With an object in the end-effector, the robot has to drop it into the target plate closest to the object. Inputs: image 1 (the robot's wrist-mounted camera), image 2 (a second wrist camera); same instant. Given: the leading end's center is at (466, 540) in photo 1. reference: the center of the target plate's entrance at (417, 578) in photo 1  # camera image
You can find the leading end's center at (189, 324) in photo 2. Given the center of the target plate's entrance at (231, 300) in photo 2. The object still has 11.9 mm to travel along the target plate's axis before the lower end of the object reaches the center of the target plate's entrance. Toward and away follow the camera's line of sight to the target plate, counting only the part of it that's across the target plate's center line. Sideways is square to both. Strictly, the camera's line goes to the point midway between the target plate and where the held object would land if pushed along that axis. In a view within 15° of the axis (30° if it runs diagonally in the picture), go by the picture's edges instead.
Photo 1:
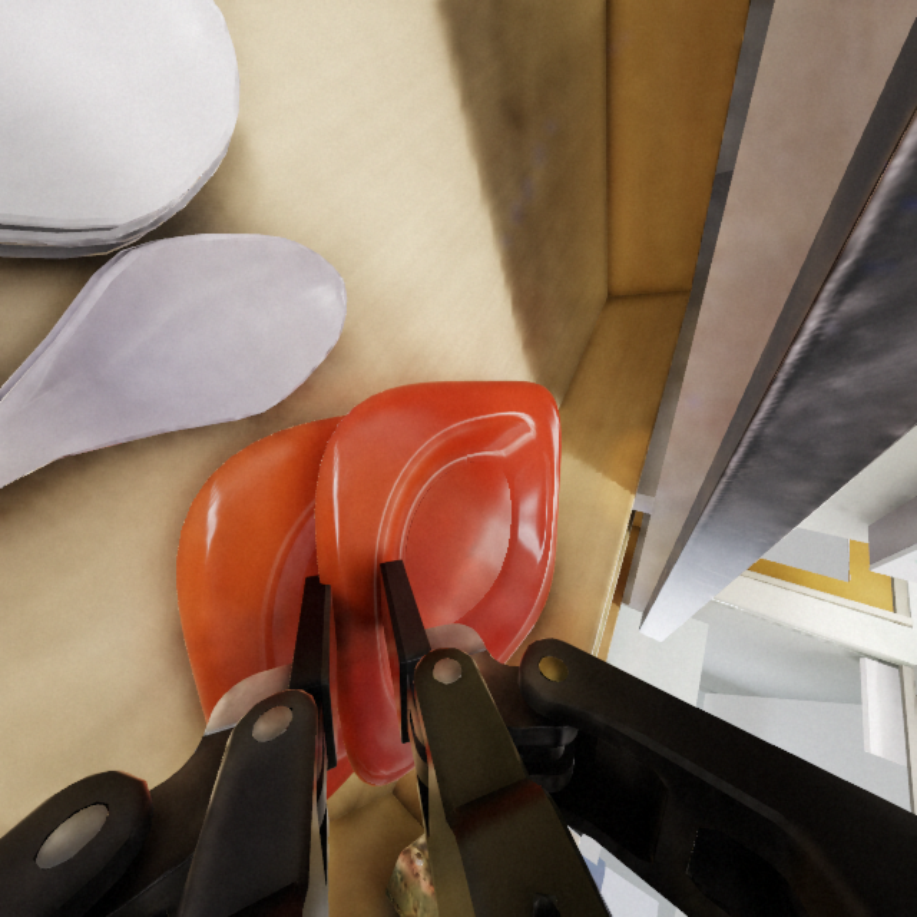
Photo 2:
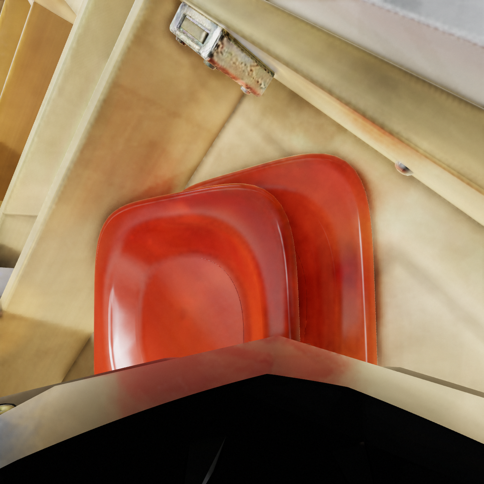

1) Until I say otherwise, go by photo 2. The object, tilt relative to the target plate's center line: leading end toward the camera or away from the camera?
Away
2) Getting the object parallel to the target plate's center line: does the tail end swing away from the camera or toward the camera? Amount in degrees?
Away, 5°
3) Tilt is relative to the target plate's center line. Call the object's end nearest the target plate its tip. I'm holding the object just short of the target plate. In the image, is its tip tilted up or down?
Up
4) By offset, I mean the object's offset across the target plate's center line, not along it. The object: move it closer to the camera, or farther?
Closer
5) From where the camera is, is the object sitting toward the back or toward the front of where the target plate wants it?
back
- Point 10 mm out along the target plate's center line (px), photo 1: (434, 588)
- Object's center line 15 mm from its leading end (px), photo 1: (492, 550)
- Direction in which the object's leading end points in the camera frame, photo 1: [-0.76, -0.13, 0.64]
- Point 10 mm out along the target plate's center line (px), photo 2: (219, 300)
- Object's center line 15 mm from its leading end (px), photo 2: (170, 328)
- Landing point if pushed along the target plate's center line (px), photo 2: (204, 323)
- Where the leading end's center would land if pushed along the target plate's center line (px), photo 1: (447, 532)
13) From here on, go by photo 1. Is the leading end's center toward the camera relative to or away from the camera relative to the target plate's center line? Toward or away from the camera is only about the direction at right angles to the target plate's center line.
Away
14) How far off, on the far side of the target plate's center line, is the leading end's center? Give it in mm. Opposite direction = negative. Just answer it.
7
